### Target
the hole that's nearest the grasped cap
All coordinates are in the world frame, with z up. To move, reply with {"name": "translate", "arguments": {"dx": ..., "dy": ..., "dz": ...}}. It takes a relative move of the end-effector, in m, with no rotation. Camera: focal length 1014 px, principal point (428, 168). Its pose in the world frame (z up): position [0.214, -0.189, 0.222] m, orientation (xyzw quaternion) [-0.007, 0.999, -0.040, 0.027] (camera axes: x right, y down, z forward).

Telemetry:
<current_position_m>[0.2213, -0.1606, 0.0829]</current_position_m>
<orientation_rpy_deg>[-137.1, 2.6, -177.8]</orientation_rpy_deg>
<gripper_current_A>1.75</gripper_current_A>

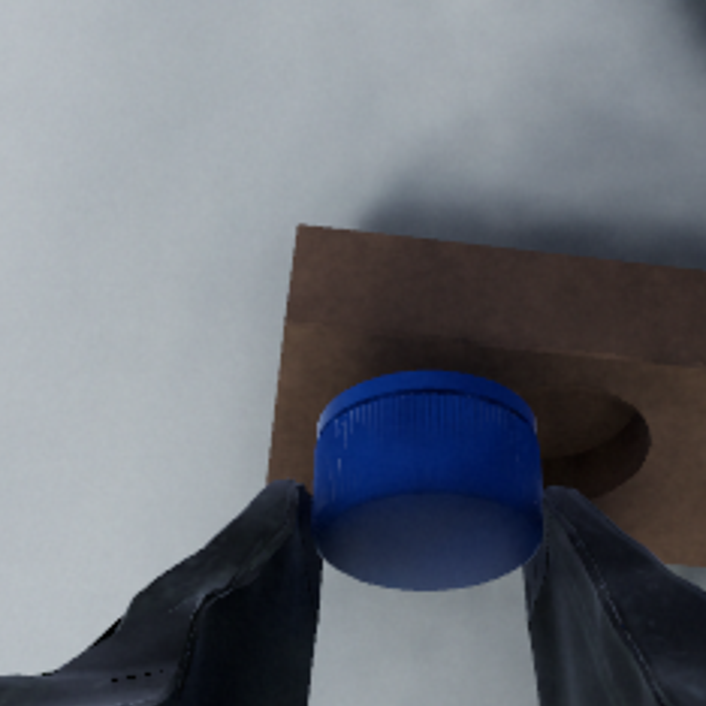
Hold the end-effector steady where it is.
{"name": "translate", "arguments": {"dx": 0.0000, "dy": 0.0000, "dz": 0.0000}}
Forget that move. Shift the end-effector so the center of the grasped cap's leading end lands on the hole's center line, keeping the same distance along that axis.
{"name": "translate", "arguments": {"dx": -0.0193, "dy": 0.0146, "dz": -0.0151}}
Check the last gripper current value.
1.75 A
